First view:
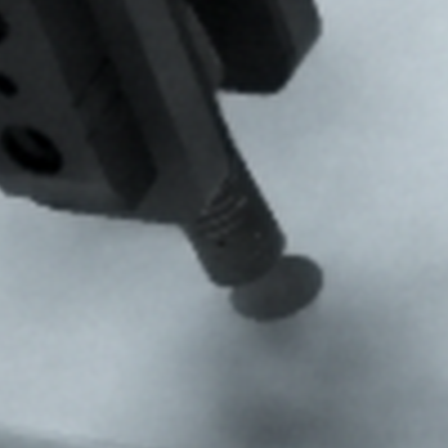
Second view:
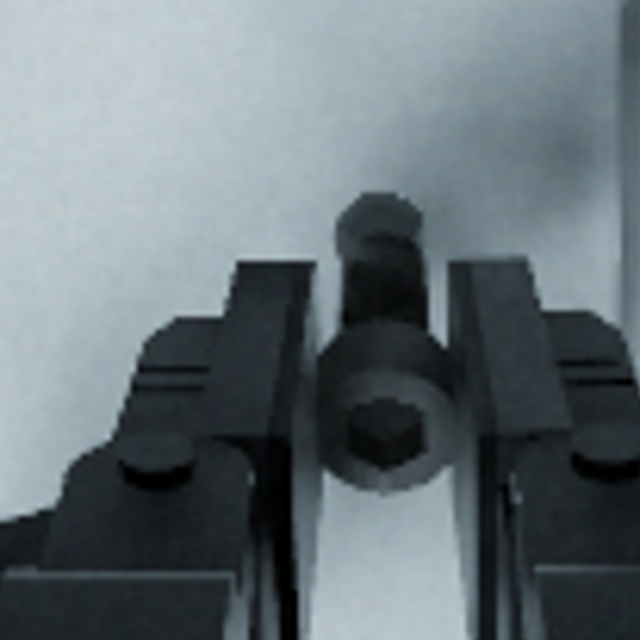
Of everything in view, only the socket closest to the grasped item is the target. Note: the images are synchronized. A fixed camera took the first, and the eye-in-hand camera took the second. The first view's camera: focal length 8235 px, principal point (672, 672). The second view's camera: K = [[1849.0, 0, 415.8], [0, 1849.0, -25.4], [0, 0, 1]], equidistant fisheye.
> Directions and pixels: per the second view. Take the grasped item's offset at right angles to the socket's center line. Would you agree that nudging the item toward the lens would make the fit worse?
No
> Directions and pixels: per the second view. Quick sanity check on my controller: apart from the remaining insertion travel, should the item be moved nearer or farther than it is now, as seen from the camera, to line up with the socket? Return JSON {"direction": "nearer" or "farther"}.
{"direction": "nearer"}
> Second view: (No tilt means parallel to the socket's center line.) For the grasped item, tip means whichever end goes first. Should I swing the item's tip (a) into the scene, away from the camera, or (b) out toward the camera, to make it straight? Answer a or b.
a
